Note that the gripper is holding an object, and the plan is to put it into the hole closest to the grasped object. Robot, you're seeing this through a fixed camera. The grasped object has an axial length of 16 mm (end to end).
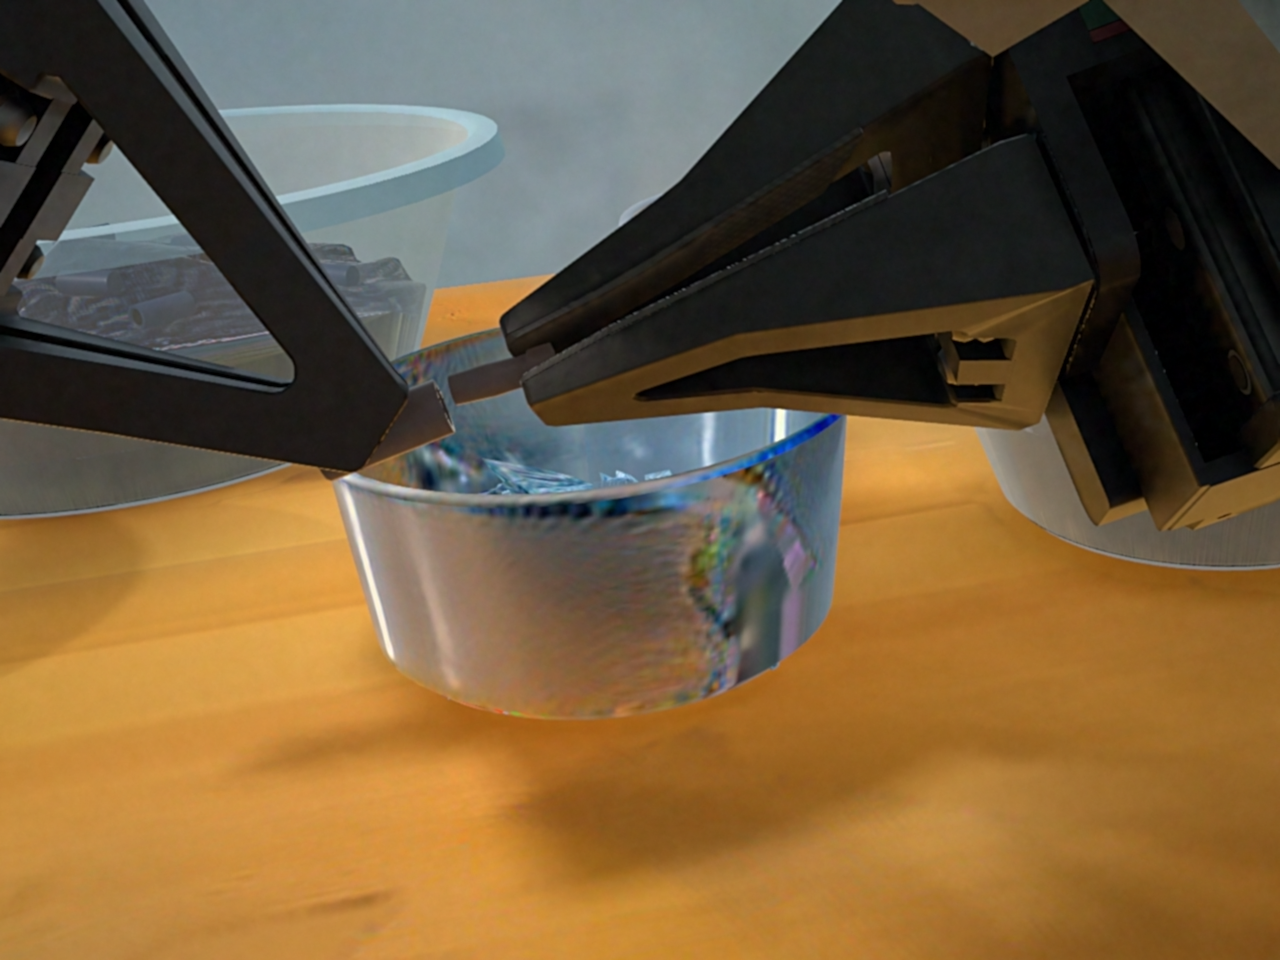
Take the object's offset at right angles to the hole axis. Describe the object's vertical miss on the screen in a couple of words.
Too far up

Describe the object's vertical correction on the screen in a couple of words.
Move it down

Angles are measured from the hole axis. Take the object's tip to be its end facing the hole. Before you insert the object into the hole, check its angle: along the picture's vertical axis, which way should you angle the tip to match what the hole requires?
Down

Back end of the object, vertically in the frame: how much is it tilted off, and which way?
5°, down

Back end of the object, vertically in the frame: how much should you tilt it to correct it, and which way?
5°, up

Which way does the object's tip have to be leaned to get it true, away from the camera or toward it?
Toward
